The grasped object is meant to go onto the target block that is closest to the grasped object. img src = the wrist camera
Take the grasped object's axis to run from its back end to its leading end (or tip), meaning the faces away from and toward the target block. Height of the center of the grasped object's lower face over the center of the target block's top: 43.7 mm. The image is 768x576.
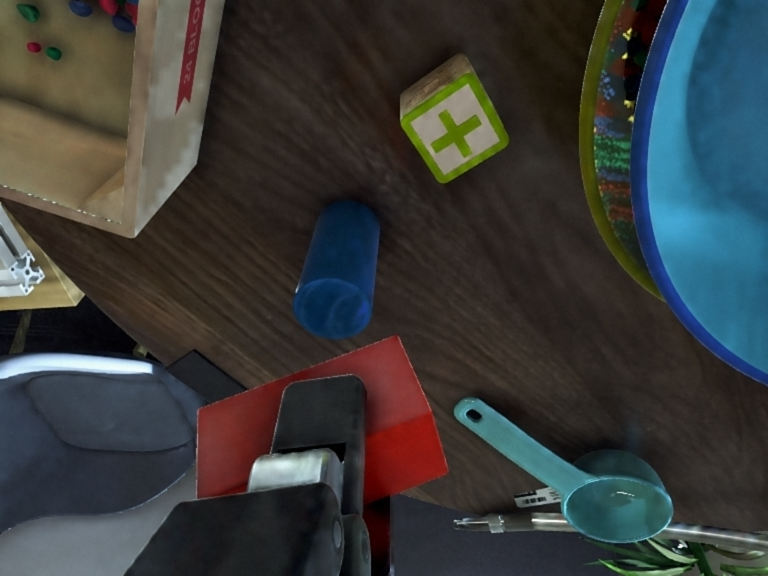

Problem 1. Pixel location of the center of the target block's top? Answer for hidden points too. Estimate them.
[332, 310]

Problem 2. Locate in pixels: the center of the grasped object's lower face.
[314, 401]

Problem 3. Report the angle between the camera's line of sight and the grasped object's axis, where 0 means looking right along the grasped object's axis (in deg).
48°

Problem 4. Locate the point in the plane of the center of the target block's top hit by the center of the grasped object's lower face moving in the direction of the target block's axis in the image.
[332, 310]

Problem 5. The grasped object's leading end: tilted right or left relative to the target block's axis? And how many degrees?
Left, 17°

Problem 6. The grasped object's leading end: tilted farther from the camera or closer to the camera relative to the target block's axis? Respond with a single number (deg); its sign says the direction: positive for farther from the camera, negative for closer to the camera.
4

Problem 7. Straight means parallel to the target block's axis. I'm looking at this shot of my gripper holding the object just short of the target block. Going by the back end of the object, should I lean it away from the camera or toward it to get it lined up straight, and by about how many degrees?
Away from the camera, 4°

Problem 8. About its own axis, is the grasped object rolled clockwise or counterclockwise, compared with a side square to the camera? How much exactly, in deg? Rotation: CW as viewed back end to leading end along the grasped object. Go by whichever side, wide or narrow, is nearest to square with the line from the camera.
Counterclockwise, 10°
